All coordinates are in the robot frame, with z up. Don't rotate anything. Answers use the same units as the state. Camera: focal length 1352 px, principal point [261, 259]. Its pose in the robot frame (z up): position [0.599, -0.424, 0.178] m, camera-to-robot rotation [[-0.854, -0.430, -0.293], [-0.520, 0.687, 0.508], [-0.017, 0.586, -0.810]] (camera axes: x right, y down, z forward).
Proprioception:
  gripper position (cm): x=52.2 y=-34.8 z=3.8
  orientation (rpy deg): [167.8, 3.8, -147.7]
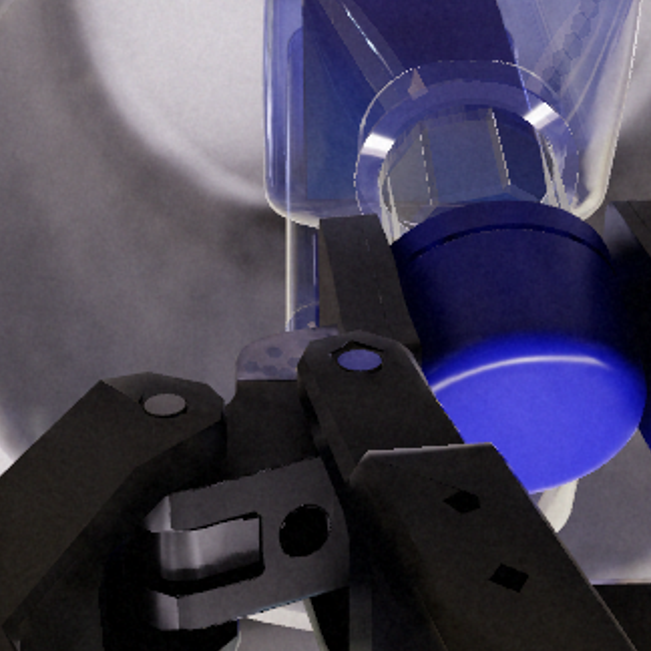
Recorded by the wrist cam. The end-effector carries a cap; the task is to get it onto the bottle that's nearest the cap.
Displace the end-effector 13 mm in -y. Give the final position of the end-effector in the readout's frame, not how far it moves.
x=52.2 y=-36.1 z=3.8
